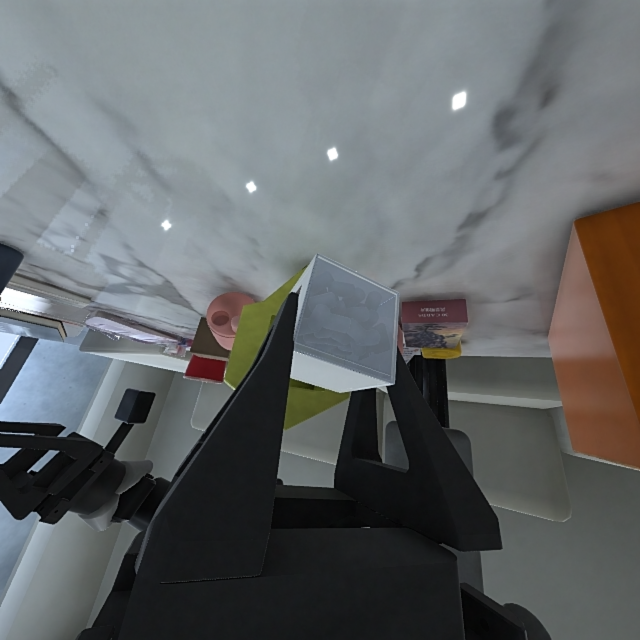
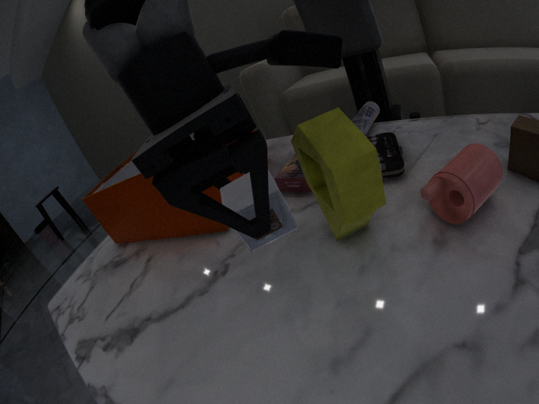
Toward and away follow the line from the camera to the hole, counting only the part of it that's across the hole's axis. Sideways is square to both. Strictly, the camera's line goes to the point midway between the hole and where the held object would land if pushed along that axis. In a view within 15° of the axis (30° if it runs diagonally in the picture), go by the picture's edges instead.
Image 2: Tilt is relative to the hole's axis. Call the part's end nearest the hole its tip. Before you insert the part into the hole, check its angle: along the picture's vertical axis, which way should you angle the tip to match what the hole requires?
Down

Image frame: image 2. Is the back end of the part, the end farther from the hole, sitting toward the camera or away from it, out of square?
Away from it

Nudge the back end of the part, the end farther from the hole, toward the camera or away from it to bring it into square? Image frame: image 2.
Toward the camera

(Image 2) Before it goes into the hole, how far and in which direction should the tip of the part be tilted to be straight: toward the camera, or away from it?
5° away from the camera
